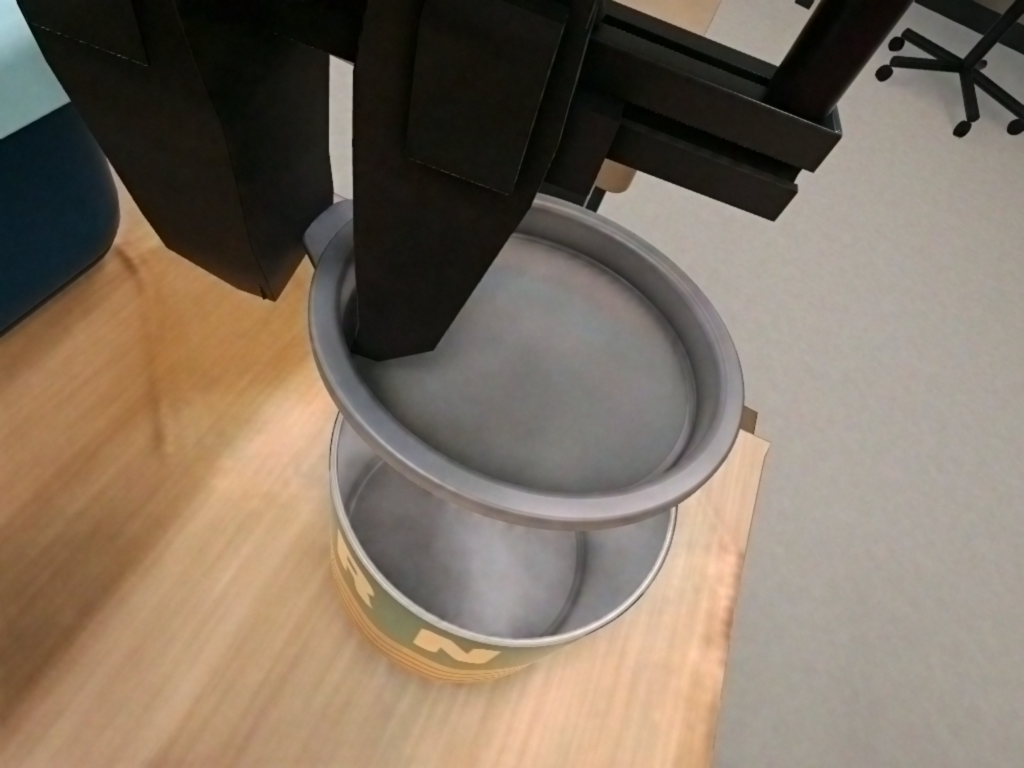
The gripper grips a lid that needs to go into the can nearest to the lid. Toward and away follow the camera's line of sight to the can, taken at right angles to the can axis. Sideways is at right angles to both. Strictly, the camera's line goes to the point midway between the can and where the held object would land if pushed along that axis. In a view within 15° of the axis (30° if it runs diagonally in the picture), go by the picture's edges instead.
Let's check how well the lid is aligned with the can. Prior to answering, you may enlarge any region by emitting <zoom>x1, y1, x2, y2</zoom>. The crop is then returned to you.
<zoom>180, 110, 810, 740</zoom>
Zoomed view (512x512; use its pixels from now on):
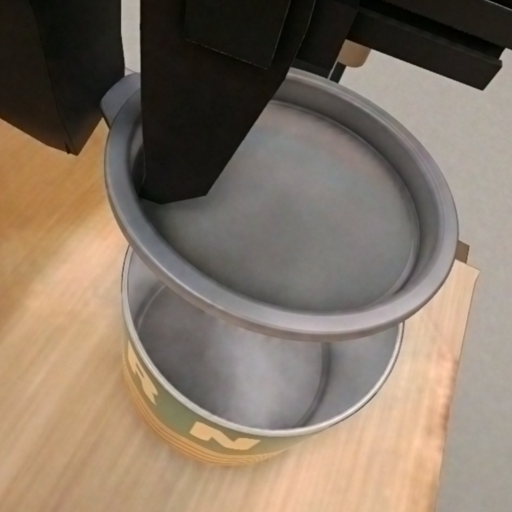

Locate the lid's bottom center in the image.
[281, 198]

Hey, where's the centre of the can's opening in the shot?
[271, 280]

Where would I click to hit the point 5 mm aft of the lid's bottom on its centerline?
[288, 181]

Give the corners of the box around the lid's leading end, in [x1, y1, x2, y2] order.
[130, 103, 416, 333]

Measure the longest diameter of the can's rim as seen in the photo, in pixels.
279

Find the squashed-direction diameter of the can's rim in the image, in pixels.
246

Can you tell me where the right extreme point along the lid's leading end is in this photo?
[414, 263]

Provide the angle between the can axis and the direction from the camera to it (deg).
30

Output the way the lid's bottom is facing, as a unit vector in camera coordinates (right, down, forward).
[-0.26, 0.61, 0.75]

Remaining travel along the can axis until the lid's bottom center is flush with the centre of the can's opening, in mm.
19.4 mm

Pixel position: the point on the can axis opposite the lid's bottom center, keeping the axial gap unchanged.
[297, 237]

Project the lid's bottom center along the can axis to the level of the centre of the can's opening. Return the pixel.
[258, 245]

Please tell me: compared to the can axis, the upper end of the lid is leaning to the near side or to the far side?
Far side

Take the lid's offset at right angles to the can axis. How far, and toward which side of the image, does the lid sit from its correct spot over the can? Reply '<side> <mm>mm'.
left 6.2mm

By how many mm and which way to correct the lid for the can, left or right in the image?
6.2 mm right

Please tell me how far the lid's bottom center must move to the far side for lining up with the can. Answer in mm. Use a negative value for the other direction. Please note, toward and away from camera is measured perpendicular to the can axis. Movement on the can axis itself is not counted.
-6.6

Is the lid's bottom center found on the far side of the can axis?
Yes
